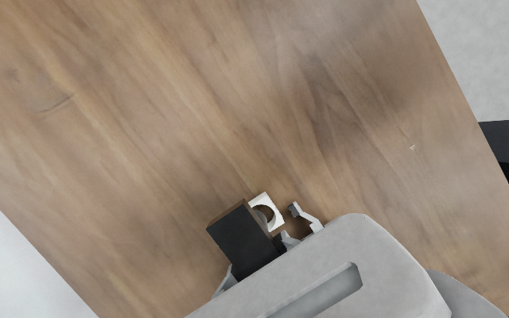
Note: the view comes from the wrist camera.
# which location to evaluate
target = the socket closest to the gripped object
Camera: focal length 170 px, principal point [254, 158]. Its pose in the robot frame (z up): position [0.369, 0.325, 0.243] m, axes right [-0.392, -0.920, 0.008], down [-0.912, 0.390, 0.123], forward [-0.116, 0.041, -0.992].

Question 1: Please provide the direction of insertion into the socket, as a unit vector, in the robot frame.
[0.00, 0.00, -1.00]
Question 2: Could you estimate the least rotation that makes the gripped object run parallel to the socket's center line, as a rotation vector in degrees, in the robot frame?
[0, -1, 0]
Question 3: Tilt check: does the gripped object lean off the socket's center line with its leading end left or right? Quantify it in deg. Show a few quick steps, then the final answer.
Leading end at [254, 222]
50 mm back along its center line: [253, 244]
If it were straight, that would be at [254, 245]
The difference has a component of 0.7 px left
At about 0.93 px/mm, that's 0.7 / 0.93 = 0.8 mm
Its tail end leans asin(0.8 / 50) = 1° that way, so its leading end points right
Final answer: Right, 1°
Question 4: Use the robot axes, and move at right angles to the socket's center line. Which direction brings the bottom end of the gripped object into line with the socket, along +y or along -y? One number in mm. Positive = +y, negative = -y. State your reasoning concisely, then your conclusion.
Move right ≈ 10.1 mm, along [-0.34, -0.94, 0.00]
Move farther from the camera ≈ -3.1 mm, along [-0.94, 0.34, 0.00]
y: 10.1 × -0.94 + -3.1 × 0.34 = -10.5 mm
Final answer: -10.5
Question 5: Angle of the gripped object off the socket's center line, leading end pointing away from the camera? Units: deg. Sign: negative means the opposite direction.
1
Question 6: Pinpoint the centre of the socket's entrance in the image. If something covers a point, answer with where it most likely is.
[261, 218]
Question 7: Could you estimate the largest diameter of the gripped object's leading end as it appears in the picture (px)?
26 px
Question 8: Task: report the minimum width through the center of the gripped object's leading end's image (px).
25 px
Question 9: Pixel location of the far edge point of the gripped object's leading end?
[254, 234]
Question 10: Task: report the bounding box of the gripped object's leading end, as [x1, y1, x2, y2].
[240, 209, 267, 234]
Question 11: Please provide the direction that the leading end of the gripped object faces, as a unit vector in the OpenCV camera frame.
[0.01, -0.11, 0.99]
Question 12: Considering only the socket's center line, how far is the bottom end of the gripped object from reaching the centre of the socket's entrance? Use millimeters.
Unclear from this far: about 0 to 26 mm. A closer look would help.
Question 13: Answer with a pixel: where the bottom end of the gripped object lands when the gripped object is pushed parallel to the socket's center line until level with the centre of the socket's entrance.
[254, 221]
